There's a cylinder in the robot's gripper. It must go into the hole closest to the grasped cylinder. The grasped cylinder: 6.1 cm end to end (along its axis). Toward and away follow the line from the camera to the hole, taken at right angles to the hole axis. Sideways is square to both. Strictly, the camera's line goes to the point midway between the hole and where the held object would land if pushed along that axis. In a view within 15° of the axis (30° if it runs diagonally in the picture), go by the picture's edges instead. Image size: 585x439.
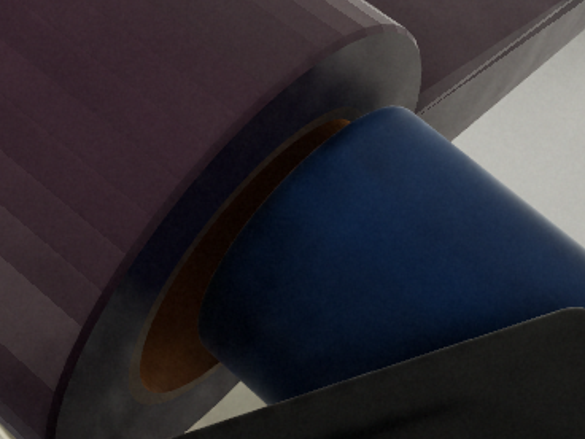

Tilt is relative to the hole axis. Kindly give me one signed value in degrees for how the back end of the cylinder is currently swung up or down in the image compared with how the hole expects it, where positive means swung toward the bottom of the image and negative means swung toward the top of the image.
+4°
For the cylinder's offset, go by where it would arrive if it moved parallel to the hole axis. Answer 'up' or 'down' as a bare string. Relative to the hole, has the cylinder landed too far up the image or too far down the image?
up
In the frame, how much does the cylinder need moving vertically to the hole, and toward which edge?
5.2 mm, toward the bottom edge
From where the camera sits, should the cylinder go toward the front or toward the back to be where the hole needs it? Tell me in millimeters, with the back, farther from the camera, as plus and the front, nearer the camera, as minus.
-1.6 mm
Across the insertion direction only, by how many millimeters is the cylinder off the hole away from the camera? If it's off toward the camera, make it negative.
+1.6 mm
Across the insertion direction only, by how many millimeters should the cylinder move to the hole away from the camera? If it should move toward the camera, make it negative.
-1.6 mm
